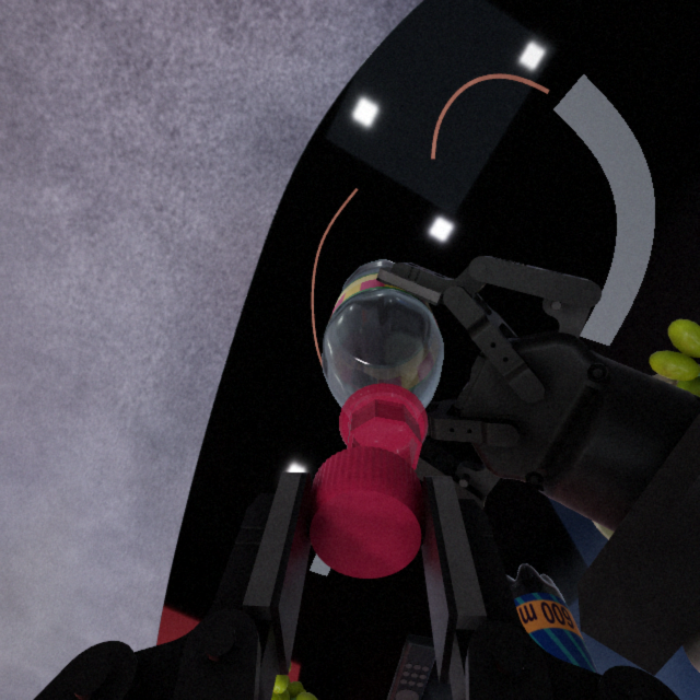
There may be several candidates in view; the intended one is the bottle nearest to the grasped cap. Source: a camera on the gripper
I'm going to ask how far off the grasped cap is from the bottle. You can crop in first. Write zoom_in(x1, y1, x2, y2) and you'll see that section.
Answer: zoom_in(210, 360, 420, 570)
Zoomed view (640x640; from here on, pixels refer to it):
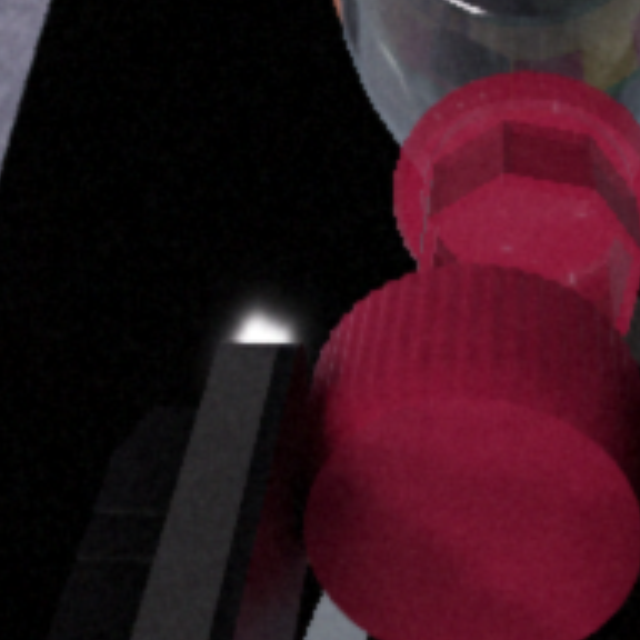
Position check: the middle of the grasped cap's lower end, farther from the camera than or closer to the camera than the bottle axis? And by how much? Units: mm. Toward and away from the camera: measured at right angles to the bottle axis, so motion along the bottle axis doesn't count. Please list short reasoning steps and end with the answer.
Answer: Leading end at (477, 405), bottle at (529, 276)
Gap along the axis ≈ 21.0 mm
Pushed straight on, it lands at (481, 276)
Its miss has a component of 0.7 px farther from the camera
Scale that way ≈ 8.1 px/mm
Offset = 0.7 / 8.1 = 0.1 mm
So: 0.1 mm farther
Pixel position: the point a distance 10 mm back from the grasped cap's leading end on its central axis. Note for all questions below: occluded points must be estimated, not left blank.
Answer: (474, 484)
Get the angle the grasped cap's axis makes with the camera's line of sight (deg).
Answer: 39
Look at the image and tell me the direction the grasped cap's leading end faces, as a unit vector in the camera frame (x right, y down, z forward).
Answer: [0.06, -0.34, 0.94]
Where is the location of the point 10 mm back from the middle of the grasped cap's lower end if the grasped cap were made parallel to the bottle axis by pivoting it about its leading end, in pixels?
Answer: (474, 484)
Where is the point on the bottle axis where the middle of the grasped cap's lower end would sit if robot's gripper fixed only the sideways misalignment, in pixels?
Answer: (533, 406)
